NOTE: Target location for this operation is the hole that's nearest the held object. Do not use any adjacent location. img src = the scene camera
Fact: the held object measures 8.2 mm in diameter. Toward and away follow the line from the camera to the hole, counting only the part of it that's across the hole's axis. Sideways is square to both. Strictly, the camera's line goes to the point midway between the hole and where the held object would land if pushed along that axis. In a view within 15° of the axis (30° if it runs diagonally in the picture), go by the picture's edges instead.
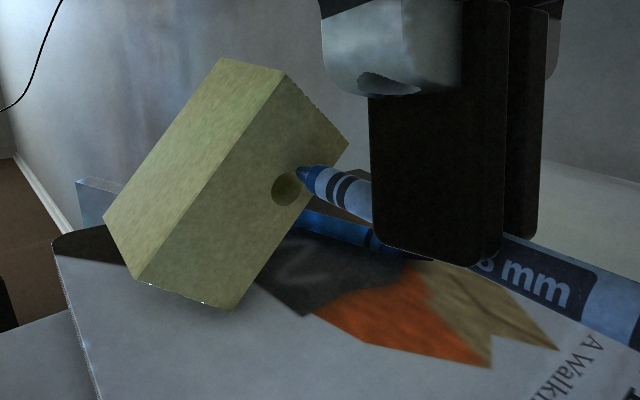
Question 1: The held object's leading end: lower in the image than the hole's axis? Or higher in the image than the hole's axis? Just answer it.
higher

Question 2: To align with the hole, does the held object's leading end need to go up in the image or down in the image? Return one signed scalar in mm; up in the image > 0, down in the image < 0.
-5.9

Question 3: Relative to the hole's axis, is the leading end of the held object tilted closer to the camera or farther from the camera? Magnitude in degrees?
2° farther

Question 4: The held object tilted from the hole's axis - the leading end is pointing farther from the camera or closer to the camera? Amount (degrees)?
2° farther
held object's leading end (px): [298, 171]
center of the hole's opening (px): [286, 189]
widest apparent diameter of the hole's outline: 36 px
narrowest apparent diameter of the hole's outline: 28 px
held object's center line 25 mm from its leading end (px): [361, 197]
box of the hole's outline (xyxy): [271, 171, 301, 206]
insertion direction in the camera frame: [-0.60, -0.36, 0.72]
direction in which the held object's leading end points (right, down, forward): [-0.61, -0.30, 0.74]
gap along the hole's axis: 1.5 mm
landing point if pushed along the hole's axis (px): [295, 169]
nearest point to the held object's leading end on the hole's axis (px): [289, 191]
